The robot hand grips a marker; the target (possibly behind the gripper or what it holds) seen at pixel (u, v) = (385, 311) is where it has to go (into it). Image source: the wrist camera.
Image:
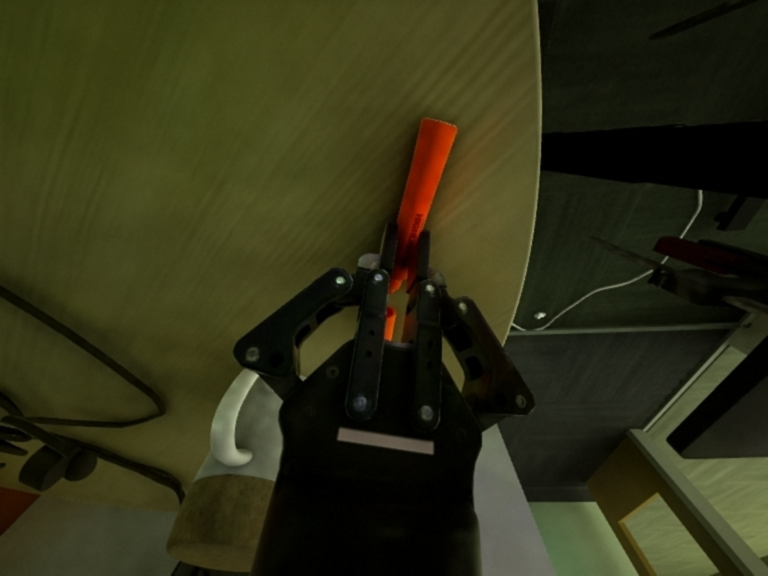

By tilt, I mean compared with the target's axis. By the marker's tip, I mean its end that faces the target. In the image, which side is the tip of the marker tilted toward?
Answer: Left
